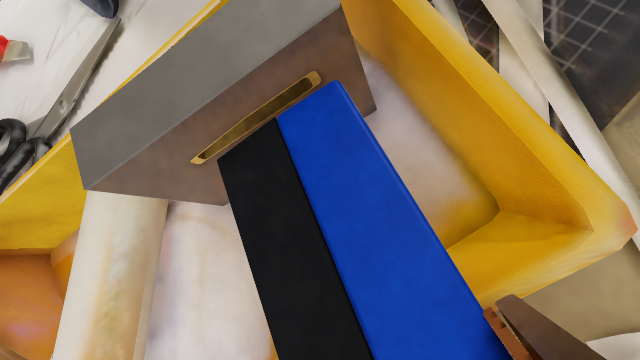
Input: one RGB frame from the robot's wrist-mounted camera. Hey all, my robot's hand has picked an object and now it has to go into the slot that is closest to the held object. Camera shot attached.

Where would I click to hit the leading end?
(274, 122)
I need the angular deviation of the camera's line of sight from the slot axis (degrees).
57°
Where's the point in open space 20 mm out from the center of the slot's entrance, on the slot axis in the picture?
(274, 168)
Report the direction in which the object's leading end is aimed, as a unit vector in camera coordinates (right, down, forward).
[-0.38, -0.82, 0.43]
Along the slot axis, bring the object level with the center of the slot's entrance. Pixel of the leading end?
(263, 100)
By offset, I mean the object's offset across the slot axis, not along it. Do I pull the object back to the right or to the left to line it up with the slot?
left
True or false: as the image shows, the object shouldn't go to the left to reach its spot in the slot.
False
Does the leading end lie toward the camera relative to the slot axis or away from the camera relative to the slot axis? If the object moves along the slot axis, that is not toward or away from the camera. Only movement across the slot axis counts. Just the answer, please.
toward
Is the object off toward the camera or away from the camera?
toward the camera
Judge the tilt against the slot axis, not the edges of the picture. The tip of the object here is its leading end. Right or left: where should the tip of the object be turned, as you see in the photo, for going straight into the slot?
left
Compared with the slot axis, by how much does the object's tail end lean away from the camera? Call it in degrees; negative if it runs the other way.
-9
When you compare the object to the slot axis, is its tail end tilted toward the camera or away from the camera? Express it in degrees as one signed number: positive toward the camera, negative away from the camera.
9
